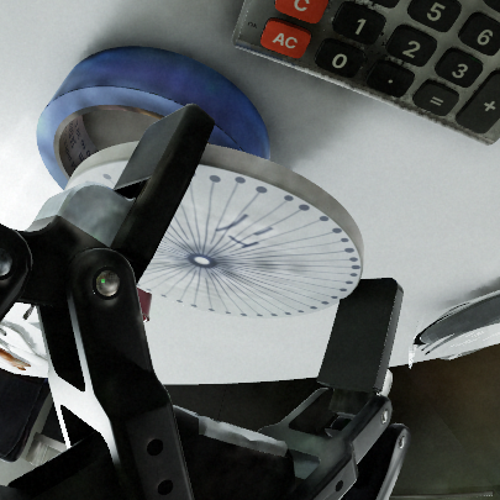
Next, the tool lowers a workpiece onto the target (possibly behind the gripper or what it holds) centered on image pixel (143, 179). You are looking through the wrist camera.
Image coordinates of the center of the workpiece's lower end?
[210, 240]

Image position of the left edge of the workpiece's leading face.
[70, 190]

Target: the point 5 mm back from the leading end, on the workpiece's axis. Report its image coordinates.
[207, 253]

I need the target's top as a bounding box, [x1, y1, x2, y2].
[35, 87, 261, 245]

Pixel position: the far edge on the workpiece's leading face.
[183, 288]

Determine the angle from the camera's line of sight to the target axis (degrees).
55

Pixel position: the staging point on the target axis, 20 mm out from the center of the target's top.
[127, 219]

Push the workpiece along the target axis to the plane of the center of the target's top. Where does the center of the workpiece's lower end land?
[227, 180]

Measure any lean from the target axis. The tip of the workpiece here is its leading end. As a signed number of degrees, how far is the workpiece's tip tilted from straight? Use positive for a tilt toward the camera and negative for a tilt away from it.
+2°

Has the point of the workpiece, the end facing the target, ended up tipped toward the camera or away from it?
Toward the camera

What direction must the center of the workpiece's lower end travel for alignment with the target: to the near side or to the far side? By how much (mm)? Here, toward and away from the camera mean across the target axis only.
17.6 mm to the far side

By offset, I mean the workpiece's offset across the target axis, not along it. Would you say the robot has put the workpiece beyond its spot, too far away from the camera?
No

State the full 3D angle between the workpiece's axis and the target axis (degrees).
2
